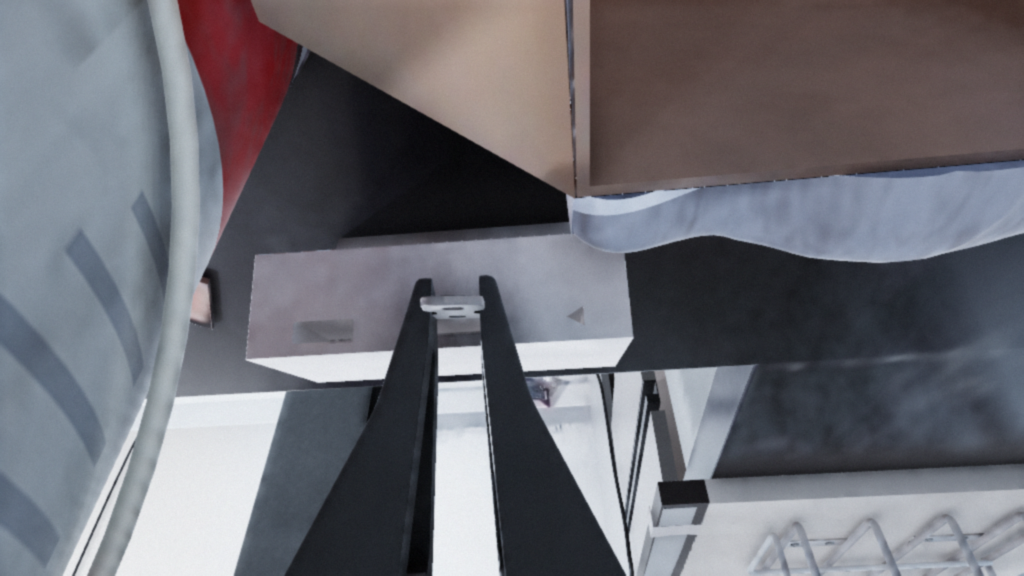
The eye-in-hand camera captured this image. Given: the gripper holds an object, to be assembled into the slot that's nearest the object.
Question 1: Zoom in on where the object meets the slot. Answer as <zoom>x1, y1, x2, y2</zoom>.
<zoom>390, 220, 540, 370</zoom>
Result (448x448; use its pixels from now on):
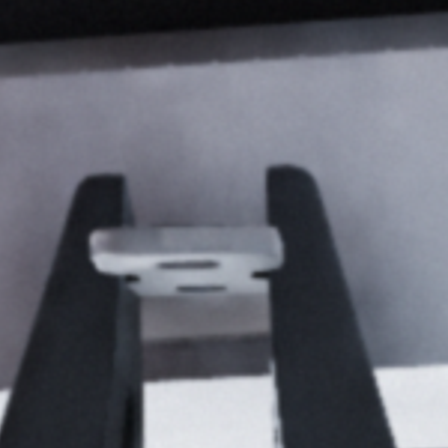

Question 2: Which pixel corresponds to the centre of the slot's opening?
(175, 309)

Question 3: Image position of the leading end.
(204, 284)

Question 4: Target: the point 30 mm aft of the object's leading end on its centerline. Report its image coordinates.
(189, 252)

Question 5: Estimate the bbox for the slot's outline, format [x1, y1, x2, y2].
[82, 271, 270, 348]

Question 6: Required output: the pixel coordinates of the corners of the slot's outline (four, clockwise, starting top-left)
(83, 282), (268, 271), (270, 337), (82, 348)

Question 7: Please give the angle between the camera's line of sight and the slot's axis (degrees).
17°

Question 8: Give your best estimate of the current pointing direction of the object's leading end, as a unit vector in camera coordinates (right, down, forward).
[-0.06, 0.11, 0.99]

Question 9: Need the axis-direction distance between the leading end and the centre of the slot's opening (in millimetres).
4.7 mm

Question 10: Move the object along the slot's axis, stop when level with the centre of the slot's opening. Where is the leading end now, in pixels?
(214, 297)

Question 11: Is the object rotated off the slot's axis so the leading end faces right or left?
left

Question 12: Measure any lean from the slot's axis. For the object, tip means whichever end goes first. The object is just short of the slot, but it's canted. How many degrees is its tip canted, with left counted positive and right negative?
+8°

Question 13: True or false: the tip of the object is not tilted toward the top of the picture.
False

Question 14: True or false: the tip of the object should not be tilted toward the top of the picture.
True

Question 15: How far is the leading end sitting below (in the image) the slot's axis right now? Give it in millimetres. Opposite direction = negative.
-1.0
